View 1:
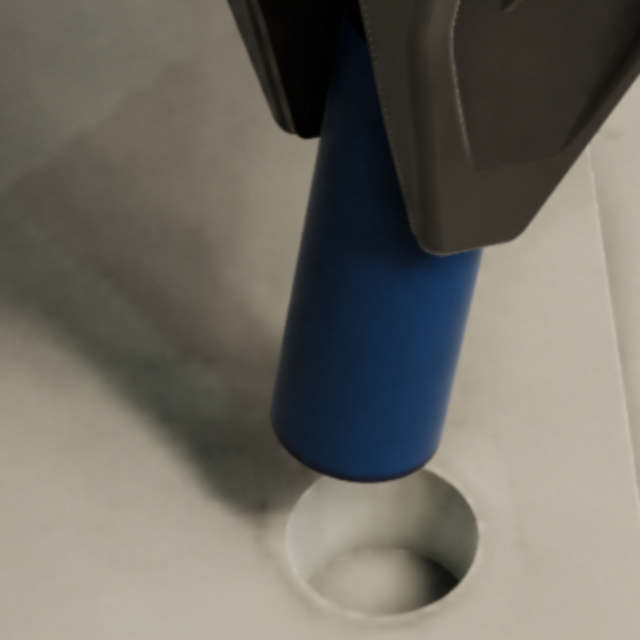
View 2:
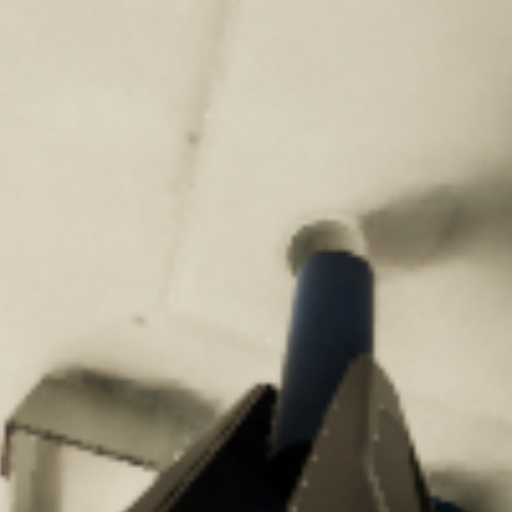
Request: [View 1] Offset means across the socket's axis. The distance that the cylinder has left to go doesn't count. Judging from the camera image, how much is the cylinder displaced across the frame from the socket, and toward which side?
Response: 2 mm toward the left

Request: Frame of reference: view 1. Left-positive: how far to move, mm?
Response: -2 mm

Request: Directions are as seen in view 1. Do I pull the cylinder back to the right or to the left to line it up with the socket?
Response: right

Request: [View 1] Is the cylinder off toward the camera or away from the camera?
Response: away from the camera

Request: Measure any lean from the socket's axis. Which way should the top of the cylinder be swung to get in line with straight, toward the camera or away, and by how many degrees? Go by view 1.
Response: Toward the camera, 7°

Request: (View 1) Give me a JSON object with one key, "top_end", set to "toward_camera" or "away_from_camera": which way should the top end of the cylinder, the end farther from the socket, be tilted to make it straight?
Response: {"top_end": "toward_camera"}

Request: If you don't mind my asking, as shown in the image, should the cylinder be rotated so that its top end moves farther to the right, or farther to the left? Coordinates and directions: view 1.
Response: Its top end should move 9° farther to the left.

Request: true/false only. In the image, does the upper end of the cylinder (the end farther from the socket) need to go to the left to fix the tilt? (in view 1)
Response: true
